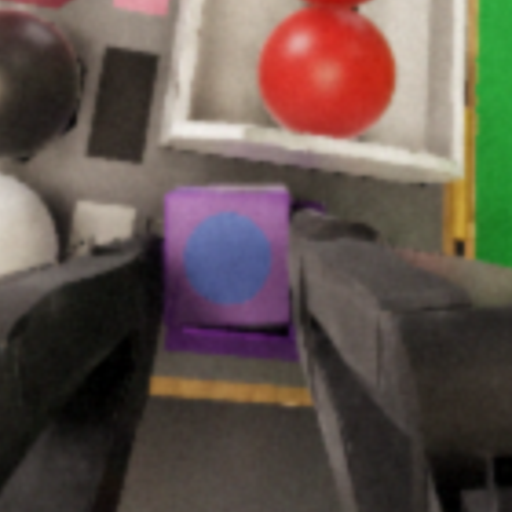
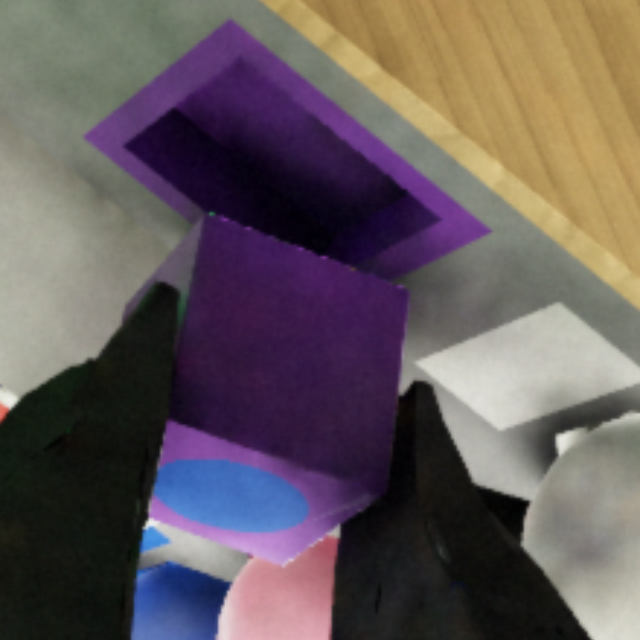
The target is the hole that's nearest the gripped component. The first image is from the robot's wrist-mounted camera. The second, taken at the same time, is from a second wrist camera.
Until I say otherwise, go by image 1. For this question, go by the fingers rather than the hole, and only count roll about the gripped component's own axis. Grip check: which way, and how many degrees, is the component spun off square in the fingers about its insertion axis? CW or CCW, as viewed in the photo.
CW 2°
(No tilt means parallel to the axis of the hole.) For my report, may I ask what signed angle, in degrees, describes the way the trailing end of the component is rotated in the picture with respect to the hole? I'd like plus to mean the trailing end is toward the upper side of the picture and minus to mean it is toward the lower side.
-5°
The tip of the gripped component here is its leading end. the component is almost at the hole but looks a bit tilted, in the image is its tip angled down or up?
its tip is angled up.
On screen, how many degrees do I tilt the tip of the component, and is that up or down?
5°, down
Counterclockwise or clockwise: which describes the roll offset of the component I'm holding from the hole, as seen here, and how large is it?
Counterclockwise, 9°.
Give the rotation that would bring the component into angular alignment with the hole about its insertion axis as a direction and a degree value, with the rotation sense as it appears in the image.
clockwise 9 deg
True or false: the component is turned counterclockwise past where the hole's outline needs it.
True
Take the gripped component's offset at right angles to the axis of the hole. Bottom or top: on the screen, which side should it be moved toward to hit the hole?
bottom
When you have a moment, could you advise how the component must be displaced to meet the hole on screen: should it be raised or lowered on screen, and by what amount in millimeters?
Lowered, 7 mm
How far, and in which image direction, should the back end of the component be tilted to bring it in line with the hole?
15° to the right
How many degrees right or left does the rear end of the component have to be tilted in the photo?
15° right.
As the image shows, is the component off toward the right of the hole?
No
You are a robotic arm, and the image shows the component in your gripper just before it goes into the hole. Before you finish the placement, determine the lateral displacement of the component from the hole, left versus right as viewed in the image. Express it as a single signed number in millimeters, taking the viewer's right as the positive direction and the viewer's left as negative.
-6 mm
